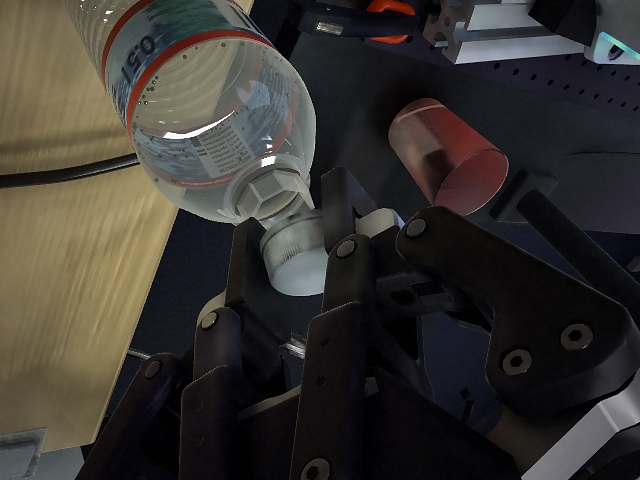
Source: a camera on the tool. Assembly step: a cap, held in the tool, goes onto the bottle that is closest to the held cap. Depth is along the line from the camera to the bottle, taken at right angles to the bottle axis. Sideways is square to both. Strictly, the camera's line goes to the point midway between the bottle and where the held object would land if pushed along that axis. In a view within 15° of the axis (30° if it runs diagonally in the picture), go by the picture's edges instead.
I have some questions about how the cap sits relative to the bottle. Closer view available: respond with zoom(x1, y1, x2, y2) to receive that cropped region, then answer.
zoom(200, 80, 420, 300)
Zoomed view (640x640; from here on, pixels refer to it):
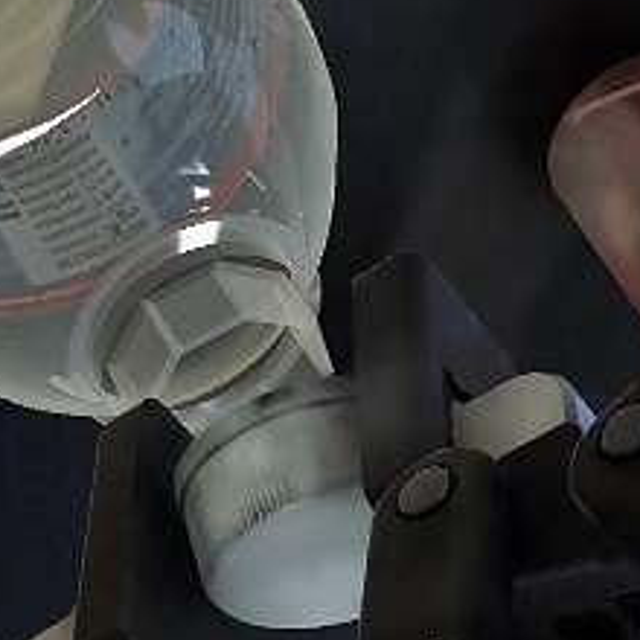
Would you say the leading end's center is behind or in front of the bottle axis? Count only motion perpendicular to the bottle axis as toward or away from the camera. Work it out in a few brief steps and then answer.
Leading end at (312, 459), bottle at (237, 393)
Gap along the axis ≈ 16.6 mm
Pushed straight on, it lands at (244, 356)
Its miss has a component of 27.1 px toward the viewer
Scale that way ≈ 6.15 px/mm
Offset = 27.1 / 6.15 = 4.4 mm
Answer: in front
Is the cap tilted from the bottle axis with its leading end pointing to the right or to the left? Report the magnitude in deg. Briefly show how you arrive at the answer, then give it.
Leading end at (312, 459)
10 mm back along its center line: (336, 542)
If it were straight, that would be at (357, 527)
The difference has a component of 26.1 px to the left
At about 10.21 px/mm, that's 26.1 / 10.21 = 2.6 mm
Its back end leans asin(2.6 / 10) = 15° that way, so its leading end points to the right
Answer: 15° right
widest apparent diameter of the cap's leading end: 284 px
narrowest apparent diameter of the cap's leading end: 150 px
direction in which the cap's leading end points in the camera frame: [-0.24, -0.82, 0.52]
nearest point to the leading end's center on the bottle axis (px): (304, 496)
